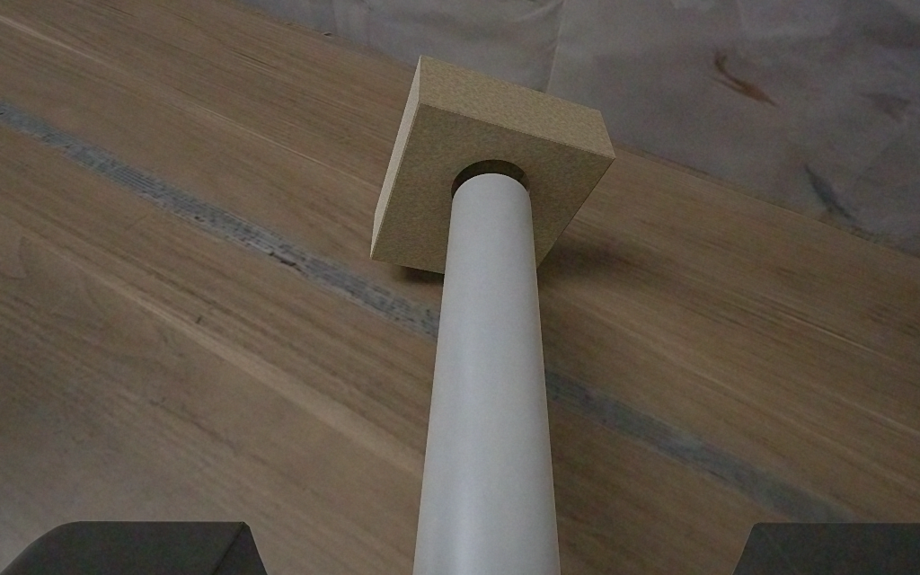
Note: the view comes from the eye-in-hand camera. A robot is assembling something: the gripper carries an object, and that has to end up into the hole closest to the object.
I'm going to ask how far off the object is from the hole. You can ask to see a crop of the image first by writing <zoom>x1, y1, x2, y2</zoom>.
<zoom>240, 70, 680, 510</zoom>
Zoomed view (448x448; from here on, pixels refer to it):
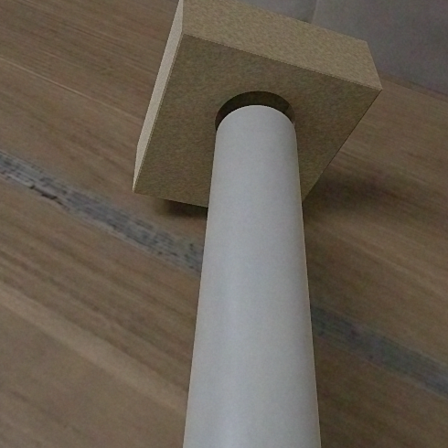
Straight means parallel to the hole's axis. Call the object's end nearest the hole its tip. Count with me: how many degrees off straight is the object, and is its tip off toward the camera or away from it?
8 degrees, away from the camera.
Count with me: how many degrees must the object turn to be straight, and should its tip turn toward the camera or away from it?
8 degrees, toward the camera.
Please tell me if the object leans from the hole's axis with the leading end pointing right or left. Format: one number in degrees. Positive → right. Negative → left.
4
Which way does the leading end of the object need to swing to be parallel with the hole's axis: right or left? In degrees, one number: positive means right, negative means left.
-4
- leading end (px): (255,137)
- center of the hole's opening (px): (255,123)
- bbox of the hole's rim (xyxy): [215, 91, 295, 152]
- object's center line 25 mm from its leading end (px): (255,168)
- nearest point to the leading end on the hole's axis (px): (256,138)
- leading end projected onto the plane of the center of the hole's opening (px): (254,123)
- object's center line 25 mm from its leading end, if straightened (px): (259,172)
